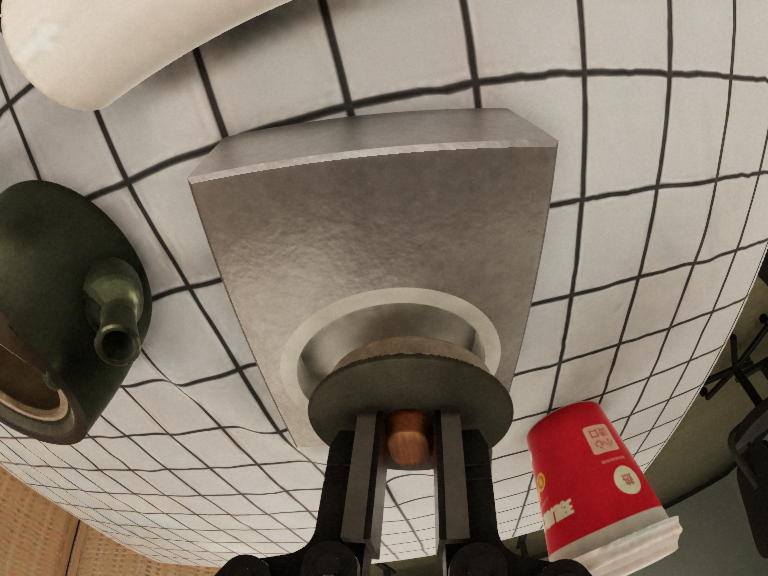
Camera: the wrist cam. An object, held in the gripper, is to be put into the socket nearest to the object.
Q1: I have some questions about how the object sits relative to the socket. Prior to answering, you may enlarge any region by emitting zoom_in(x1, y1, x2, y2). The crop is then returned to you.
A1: zoom_in(240, 170, 630, 560)
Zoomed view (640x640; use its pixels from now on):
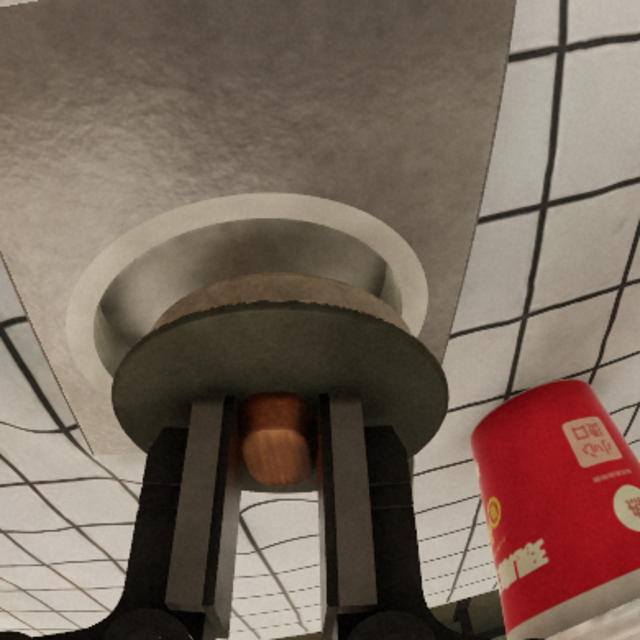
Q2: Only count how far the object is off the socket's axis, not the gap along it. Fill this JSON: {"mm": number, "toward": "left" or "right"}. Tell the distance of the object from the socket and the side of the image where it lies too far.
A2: {"mm": 4.9, "toward": "right"}
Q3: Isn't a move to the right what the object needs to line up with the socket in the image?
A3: No
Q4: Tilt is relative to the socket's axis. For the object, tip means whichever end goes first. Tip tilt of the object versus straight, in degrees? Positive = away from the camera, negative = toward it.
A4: +1.6°
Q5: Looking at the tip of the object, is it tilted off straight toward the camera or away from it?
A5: Away
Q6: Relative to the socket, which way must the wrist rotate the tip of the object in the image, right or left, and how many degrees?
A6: Left, 8.6 degrees
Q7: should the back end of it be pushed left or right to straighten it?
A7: right
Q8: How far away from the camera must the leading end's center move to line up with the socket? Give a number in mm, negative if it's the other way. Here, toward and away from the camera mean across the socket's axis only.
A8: -0.6
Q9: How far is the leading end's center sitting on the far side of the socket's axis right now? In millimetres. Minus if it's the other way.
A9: +0.6
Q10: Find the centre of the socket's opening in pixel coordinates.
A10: (250, 337)
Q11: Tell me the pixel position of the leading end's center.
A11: (280, 366)
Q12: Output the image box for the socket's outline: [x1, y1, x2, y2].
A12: [93, 219, 401, 420]
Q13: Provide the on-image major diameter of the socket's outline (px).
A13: 311 px
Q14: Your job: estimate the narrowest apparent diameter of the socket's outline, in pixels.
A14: 199 px
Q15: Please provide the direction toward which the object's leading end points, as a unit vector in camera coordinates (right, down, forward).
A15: [0.06, -0.61, 0.79]
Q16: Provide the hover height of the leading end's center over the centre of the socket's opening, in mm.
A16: 7.6 mm
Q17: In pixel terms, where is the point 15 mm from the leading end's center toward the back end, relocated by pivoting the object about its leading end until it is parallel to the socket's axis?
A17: (292, 432)
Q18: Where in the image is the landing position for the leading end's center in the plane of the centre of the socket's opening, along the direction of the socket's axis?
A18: (275, 335)
